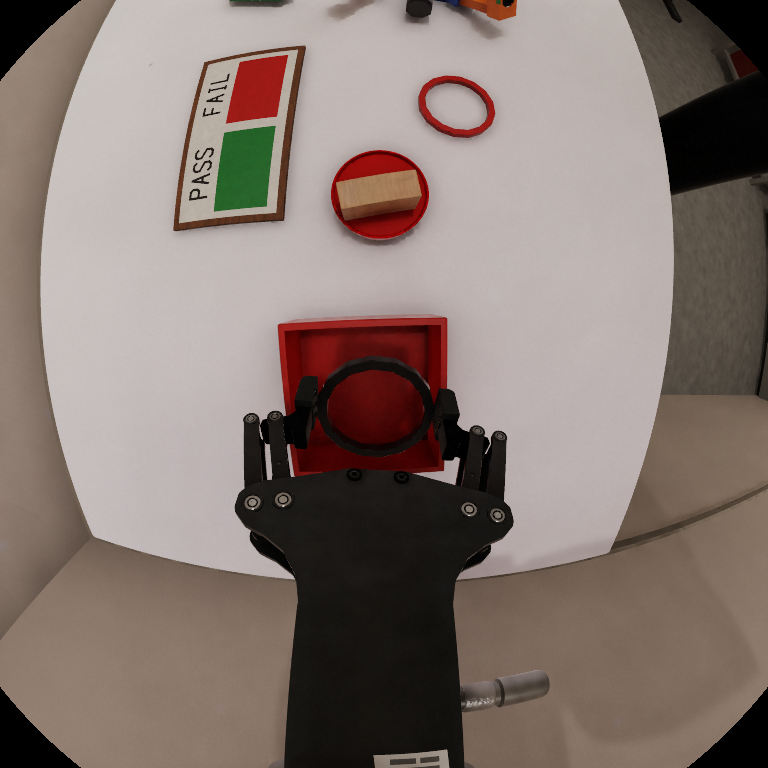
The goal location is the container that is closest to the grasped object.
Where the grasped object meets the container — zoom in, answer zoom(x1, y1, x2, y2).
zoom(230, 250, 520, 540)
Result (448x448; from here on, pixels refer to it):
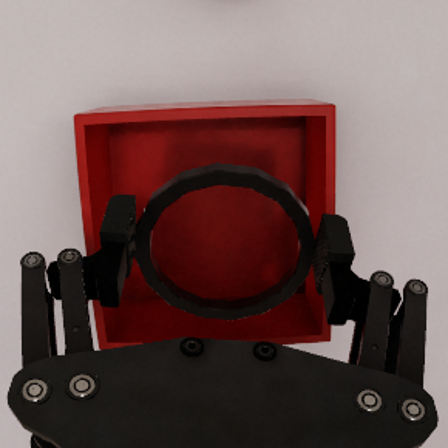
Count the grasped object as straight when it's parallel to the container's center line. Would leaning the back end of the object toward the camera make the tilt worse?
No
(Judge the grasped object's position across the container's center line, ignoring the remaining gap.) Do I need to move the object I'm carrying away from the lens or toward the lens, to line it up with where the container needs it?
I need to move it away from the lens.
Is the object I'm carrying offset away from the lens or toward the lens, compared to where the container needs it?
It's offset toward the lens.
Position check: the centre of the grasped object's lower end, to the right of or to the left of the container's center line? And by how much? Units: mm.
Right, 5.4 mm
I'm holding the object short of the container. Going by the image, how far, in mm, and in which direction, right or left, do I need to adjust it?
5.4 mm, left
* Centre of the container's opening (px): (208, 236)
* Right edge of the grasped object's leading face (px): (313, 243)
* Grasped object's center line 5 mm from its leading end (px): (224, 252)
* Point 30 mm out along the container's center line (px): (207, 266)
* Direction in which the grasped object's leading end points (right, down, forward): [-0.01, -0.50, 0.87]
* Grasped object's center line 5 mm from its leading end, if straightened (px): (225, 248)
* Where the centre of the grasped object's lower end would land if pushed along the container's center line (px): (223, 226)
